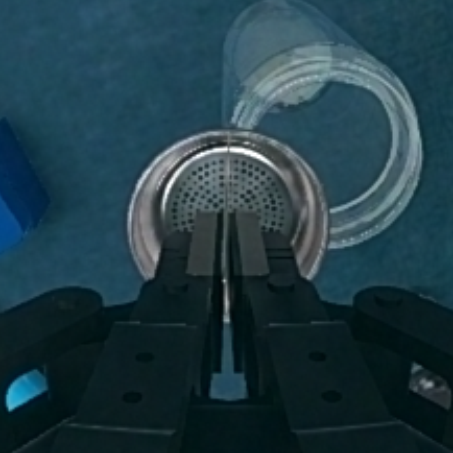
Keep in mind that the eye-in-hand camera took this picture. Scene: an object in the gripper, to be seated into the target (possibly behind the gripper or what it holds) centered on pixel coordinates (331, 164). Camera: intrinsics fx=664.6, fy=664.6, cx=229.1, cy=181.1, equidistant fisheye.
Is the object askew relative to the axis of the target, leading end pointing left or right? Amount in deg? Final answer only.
left, 2°
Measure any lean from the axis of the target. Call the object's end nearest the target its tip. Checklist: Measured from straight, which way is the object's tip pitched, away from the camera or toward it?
The tip is pitched 8° away from the camera.
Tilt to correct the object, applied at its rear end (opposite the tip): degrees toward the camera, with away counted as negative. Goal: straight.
-8°
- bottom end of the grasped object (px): [228, 214]
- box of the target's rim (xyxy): [246, 81, 411, 241]
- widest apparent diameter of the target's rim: 169 px
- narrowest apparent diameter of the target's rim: 155 px
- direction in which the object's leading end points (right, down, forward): [-0.02, -0.22, 0.97]
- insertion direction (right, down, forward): [-0.02, -0.36, 0.93]
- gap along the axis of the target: 24.0 mm
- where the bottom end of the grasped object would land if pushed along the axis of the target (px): [227, 182]
